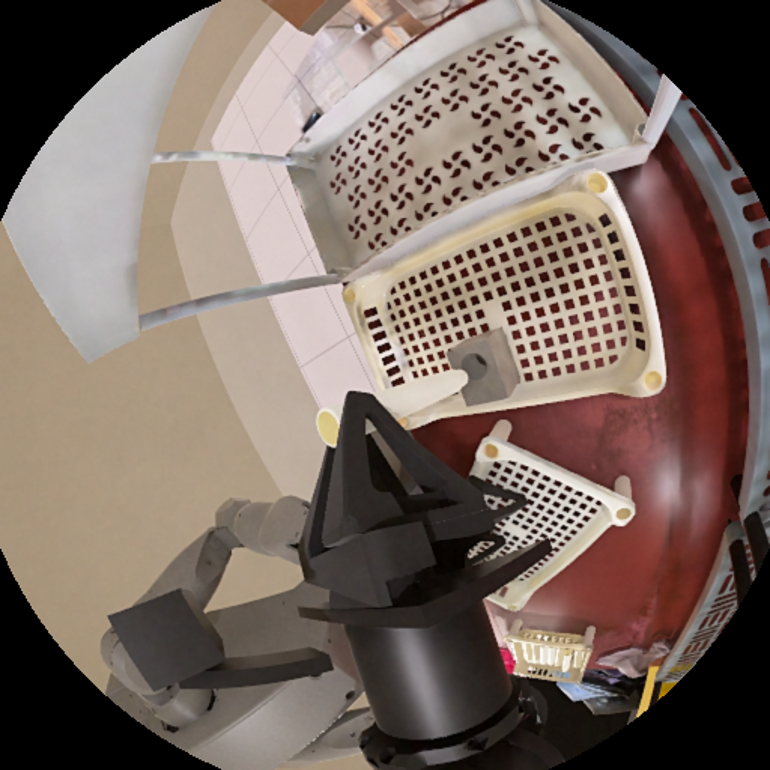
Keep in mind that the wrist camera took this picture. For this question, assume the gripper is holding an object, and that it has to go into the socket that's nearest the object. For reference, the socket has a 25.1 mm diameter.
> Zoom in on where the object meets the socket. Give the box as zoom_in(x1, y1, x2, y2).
zoom_in(370, 320, 530, 480)
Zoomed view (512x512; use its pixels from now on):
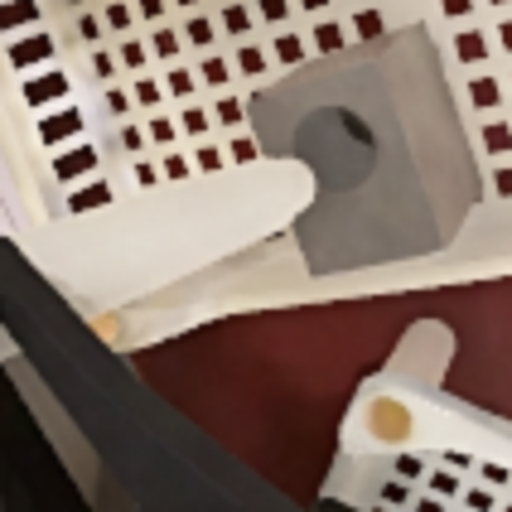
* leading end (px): (290, 185)
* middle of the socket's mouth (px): (334, 149)
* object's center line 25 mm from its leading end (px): (246, 202)
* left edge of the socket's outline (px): (292, 138)
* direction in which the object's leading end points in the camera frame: [0.64, -0.19, 0.74]
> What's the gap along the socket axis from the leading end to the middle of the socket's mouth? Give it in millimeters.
Hard to tell from this far: roughly 0 to 23 mm. A closer look would help.
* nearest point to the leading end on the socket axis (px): (313, 169)
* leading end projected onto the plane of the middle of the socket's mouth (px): (312, 164)
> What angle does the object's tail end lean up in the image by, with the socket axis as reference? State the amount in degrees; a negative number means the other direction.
10
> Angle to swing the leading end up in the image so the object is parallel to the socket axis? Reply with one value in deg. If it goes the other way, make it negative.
10
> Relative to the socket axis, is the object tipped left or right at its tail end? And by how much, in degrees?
5 degrees left
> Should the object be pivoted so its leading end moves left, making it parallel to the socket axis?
yes
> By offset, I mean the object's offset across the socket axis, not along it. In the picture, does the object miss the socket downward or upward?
It misses downward in the picture.
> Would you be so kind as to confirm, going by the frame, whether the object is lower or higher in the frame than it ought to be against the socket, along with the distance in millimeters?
Lower, 6 mm
